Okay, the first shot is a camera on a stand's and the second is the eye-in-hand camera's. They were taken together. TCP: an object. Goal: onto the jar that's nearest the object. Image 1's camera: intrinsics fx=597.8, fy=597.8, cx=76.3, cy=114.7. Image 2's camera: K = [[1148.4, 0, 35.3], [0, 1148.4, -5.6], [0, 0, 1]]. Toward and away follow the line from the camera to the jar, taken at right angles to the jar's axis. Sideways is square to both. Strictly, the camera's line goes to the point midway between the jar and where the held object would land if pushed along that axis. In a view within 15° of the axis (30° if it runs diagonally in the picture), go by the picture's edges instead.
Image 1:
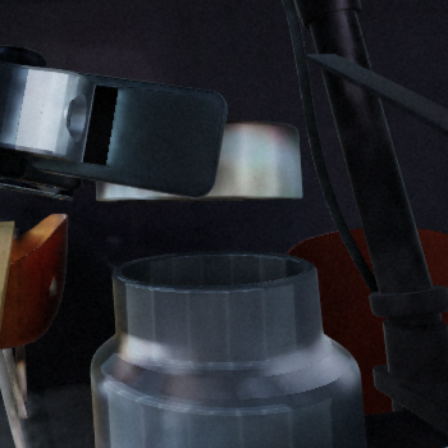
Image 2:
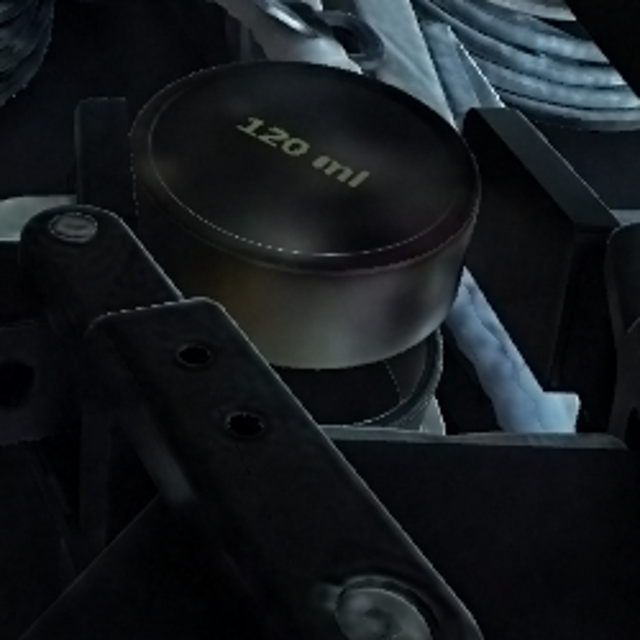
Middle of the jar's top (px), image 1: x=209, y=265
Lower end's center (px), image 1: x=195, y=200
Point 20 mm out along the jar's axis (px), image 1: x=202, y=179
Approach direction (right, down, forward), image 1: [0.07, 0.99, -0.09]
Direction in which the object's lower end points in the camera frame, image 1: [0.01, 0.99, -0.16]
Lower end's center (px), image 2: x=287, y=242
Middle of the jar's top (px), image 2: x=294, y=309
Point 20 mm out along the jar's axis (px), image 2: x=322, y=210
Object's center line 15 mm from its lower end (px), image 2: x=300, y=158
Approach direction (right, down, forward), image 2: [-0.09, 0.85, 0.51]
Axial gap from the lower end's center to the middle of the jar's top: 15 mm
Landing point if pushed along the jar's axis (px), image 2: x=267, y=316
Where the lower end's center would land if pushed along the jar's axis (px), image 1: x=200, y=262

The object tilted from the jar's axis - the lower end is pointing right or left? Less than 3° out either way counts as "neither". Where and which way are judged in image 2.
Right

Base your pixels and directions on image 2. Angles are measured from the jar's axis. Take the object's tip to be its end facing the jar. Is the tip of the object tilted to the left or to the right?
The tip is tilted to the right.

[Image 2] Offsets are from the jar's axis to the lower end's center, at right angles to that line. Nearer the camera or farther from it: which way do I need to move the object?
Farther from it.

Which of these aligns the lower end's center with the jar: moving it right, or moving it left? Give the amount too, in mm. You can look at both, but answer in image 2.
Right, 3 mm

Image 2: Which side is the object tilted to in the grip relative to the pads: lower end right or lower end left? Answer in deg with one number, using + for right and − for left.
-0.7

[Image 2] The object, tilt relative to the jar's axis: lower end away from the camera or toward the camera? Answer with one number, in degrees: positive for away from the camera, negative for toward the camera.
-1.1

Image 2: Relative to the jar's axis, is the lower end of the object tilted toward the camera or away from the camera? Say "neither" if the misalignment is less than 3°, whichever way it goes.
neither

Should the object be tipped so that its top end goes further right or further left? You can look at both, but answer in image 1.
left

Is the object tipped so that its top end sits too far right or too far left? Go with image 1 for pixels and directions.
right
